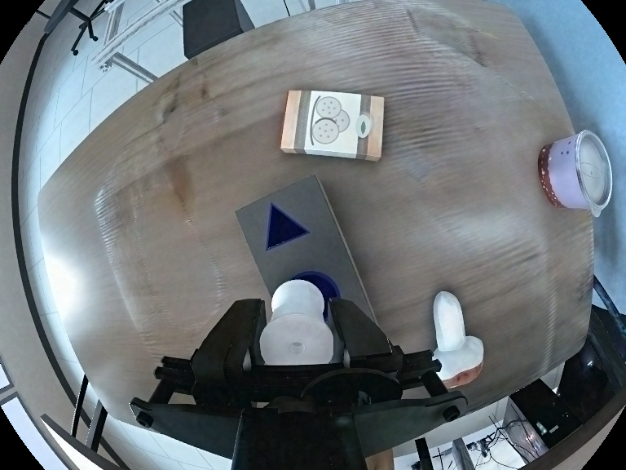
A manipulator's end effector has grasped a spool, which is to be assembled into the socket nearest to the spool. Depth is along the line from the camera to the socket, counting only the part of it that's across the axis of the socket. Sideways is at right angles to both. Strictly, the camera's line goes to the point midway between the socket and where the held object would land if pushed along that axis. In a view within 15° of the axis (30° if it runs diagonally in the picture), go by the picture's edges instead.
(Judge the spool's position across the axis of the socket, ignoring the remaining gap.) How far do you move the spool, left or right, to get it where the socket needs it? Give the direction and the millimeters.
6.3 mm right
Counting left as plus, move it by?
-6.3 mm
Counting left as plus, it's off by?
6.3 mm
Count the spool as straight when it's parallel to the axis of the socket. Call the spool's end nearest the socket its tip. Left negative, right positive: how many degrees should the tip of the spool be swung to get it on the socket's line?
9°
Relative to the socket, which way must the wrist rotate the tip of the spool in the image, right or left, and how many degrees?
Right, 9 degrees
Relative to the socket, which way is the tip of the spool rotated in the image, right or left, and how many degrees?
Left, 9 degrees
